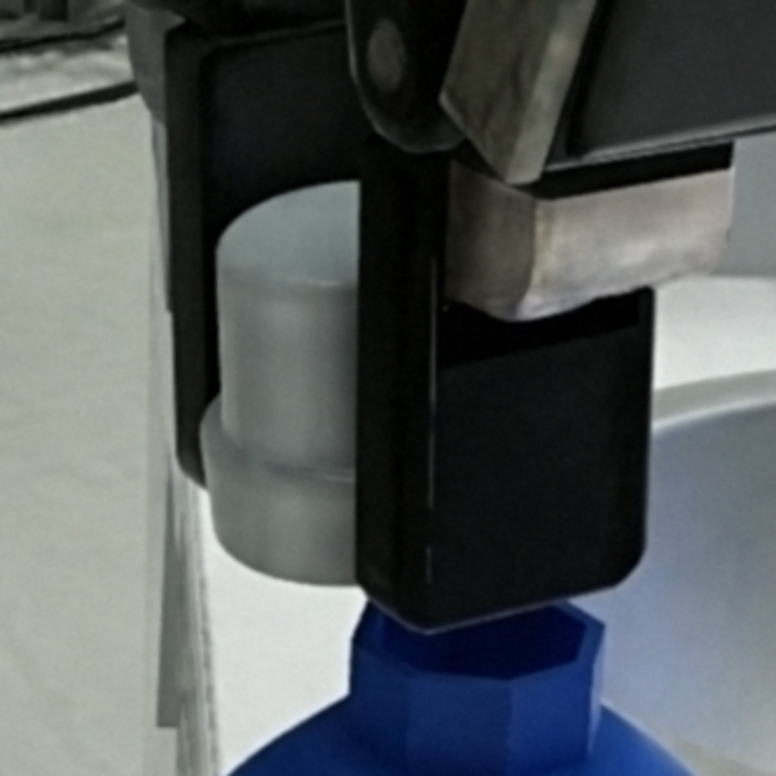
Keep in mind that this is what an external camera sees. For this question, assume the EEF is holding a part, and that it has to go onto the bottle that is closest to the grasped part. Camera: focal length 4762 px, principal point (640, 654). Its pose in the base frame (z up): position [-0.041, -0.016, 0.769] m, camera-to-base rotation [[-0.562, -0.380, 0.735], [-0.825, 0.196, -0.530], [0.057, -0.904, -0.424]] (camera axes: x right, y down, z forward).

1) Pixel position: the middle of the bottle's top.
(478, 630)
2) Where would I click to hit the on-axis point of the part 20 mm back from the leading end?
(350, 275)
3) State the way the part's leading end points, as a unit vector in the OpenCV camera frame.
[0.07, 0.86, 0.50]
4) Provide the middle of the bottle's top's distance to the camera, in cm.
36.0 cm
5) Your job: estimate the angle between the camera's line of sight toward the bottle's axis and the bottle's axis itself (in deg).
65°
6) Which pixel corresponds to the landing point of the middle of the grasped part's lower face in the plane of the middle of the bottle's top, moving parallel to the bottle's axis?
(373, 588)
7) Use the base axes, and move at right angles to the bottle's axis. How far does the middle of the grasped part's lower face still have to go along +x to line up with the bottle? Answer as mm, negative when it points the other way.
-10
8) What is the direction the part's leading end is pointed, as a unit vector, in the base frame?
[0.00, -0.15, -0.99]
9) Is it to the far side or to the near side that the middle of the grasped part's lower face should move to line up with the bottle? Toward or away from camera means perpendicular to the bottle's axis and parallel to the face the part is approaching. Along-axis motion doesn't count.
near side
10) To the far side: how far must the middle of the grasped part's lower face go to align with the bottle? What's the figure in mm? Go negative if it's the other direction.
-7
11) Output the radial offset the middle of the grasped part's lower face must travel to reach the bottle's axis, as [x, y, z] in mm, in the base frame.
[-10.3, -3.0, 0.0]
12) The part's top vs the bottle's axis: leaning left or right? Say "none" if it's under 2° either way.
left
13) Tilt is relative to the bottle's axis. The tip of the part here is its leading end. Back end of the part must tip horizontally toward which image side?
Right
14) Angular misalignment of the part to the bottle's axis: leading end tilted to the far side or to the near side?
far side
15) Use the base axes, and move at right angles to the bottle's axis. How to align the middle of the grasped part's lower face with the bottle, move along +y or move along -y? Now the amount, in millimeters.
-y, 3 mm
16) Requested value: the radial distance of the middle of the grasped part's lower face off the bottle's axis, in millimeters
11 mm
